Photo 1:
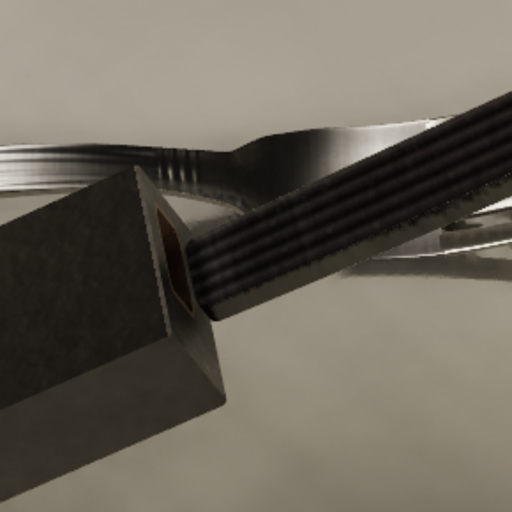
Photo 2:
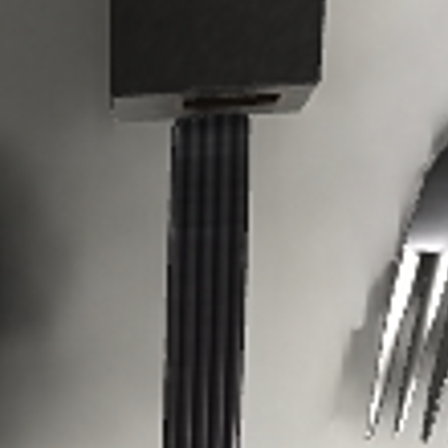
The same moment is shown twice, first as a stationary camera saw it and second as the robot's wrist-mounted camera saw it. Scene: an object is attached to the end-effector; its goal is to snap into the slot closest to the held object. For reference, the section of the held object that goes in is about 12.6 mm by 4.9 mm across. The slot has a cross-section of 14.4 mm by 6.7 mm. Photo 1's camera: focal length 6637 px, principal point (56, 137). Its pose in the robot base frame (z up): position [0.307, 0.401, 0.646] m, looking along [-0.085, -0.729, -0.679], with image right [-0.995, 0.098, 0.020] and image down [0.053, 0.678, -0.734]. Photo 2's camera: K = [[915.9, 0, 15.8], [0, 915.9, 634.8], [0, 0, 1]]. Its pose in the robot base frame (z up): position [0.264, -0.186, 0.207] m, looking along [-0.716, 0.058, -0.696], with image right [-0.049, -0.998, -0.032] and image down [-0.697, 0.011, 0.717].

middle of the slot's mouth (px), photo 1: (174, 260)
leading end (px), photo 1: (196, 284)
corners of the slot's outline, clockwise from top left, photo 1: (155, 205), (177, 233), (194, 315), (171, 287)
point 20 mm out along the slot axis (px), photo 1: (313, 199)
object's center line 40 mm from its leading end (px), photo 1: (474, 160)
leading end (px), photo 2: (211, 117)
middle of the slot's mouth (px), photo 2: (230, 101)
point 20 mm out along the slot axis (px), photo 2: (225, 245)
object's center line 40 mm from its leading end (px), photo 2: (201, 385)
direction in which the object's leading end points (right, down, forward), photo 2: [-0.02, -0.96, -0.29]
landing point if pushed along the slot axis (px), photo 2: (211, 107)
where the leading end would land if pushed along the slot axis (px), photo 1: (188, 287)

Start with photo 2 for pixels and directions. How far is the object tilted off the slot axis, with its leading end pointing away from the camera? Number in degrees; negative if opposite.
0

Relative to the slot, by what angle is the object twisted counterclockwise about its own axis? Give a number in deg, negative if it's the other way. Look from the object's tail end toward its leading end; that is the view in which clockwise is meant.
+3

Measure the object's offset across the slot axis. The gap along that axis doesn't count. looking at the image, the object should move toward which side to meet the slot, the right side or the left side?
the right side

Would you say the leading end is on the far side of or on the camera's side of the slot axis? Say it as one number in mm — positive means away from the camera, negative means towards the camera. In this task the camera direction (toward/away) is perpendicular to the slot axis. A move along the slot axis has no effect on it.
+3

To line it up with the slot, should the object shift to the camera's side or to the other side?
the camera's side

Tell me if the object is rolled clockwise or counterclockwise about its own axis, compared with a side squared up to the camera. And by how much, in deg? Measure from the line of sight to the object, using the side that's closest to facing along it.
0°

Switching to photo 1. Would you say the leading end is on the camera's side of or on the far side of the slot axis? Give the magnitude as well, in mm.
0 mm
